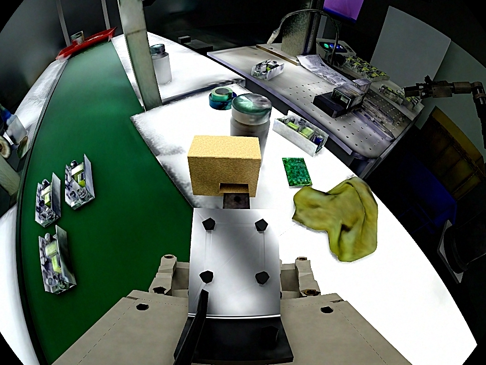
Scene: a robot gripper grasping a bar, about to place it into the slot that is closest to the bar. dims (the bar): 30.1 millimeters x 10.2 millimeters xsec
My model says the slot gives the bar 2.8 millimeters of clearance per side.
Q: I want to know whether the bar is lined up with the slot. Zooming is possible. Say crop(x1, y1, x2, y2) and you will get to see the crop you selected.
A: crop(170, 140, 270, 240)
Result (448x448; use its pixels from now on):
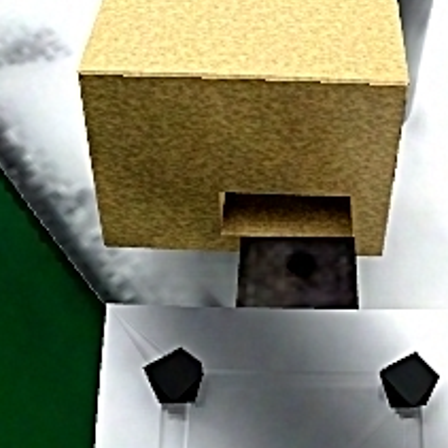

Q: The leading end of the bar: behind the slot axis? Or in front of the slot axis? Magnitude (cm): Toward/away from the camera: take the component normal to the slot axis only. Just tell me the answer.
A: Behind, 0.82 cm

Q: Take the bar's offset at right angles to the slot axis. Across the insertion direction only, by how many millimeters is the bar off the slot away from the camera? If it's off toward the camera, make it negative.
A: +8.2 mm

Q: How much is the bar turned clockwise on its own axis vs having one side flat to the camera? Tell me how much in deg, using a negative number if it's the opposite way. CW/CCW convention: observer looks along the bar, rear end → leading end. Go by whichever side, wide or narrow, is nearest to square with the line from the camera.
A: 0.1

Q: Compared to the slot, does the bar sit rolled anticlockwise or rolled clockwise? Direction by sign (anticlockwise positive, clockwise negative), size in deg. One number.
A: 1.7
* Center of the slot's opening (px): (287, 216)
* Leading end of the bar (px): (297, 249)
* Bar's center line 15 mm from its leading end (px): (297, 292)
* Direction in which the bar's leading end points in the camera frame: [-0.02, -0.68, 0.73]
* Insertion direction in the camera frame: [-0.01, -0.69, 0.73]
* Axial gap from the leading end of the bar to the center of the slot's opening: 0.43 cm
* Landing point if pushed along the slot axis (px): (298, 238)
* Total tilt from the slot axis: 0.3 deg
